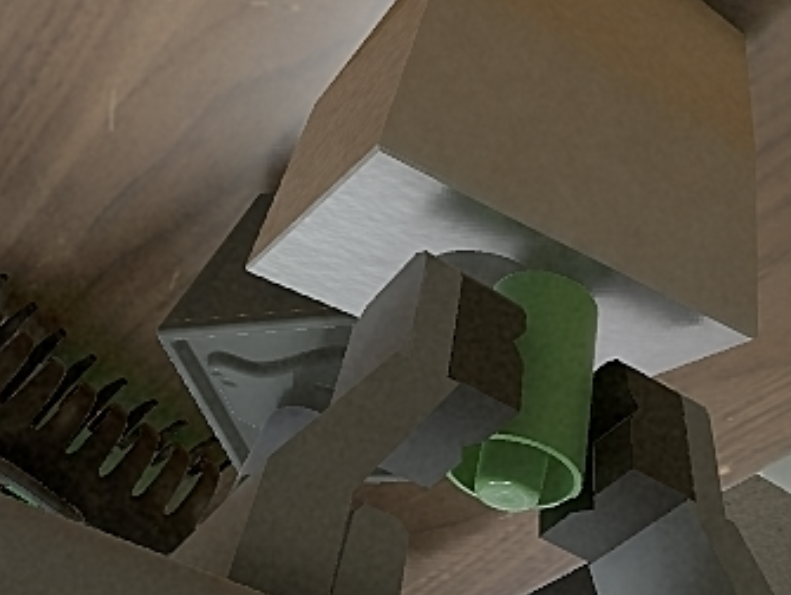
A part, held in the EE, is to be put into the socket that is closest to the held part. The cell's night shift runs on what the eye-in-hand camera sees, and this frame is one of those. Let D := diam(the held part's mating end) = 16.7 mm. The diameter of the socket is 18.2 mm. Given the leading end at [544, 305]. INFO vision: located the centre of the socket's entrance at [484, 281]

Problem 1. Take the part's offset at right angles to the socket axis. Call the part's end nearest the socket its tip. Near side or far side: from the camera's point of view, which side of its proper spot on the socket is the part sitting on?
Near side
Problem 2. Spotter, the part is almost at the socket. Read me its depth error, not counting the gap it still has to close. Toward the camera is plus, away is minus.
+7 mm
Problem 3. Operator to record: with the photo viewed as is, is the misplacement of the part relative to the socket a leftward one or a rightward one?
Rightward
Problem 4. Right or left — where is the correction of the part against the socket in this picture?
Left
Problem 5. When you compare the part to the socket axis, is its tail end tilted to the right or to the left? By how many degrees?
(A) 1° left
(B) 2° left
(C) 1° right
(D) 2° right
B
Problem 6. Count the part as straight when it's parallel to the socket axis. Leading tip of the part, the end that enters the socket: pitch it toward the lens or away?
Toward the lens
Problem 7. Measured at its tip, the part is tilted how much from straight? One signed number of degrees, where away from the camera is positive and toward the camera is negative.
+10°
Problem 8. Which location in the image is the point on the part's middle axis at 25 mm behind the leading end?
[509, 480]
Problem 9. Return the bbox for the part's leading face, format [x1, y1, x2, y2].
[489, 269, 599, 339]
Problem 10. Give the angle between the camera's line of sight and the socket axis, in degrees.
63°
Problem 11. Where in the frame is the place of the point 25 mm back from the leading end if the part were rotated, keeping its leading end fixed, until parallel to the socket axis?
[512, 495]
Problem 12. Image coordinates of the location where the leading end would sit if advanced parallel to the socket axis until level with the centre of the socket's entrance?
[549, 272]
